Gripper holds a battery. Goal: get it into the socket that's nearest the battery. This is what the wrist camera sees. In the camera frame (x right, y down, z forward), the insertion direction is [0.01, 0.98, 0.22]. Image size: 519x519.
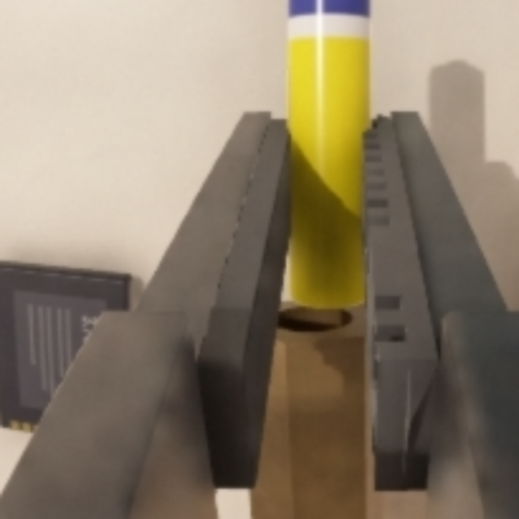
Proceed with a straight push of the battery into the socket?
Not yet. Tilt the battery's back end 4 deg closer to the camera, pivoting on its leading end. Shift the battery 2 mm left and 4 mm farther from the camera. Then guide it straight in.
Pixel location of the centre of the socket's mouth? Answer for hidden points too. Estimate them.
(311, 318)
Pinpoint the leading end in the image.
(329, 301)
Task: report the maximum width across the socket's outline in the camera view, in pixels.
82 px
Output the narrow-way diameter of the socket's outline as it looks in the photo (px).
27 px
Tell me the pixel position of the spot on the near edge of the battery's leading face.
(330, 311)
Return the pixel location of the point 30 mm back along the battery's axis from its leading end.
(329, 62)
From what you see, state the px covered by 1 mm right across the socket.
7.5
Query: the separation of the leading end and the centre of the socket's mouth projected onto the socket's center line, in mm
3 mm
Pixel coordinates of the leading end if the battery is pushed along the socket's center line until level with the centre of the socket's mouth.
(330, 327)
